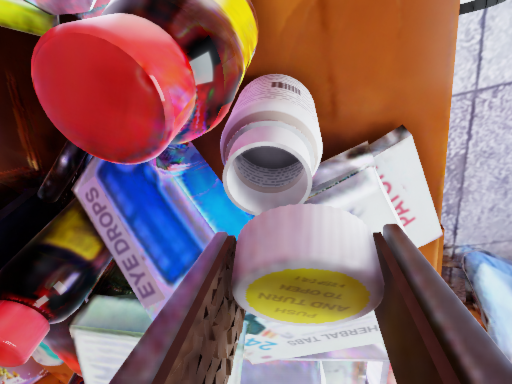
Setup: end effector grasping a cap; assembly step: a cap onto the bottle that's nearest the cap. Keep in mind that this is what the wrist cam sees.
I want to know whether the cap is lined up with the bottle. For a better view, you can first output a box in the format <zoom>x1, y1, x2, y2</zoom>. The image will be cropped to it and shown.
<zoom>200, 110, 440, 350</zoom>
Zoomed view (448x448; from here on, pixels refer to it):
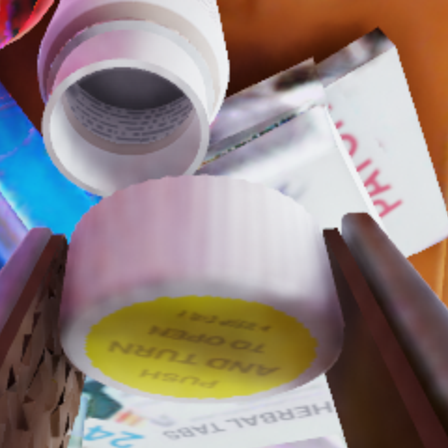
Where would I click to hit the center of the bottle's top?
(124, 135)
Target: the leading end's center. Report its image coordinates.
(192, 258)
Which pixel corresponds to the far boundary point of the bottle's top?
(125, 201)
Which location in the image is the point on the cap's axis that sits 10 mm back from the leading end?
(195, 319)
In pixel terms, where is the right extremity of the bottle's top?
(210, 138)
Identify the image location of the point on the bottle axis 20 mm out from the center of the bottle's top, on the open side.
(116, 205)
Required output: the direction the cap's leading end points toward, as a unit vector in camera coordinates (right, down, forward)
[0.07, -0.71, 0.70]
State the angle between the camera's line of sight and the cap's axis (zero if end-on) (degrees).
56 degrees
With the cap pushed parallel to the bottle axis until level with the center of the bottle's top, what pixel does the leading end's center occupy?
(187, 160)
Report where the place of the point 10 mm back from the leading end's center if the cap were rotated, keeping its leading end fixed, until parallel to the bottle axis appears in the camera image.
(195, 311)
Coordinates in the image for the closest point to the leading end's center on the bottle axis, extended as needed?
(113, 229)
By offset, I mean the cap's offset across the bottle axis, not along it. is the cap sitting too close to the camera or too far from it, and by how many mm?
too far from the camera, 5.2 mm
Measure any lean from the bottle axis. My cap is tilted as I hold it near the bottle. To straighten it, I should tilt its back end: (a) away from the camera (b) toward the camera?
b
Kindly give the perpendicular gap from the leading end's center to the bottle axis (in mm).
13.0 mm
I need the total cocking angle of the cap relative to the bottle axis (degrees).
11 degrees
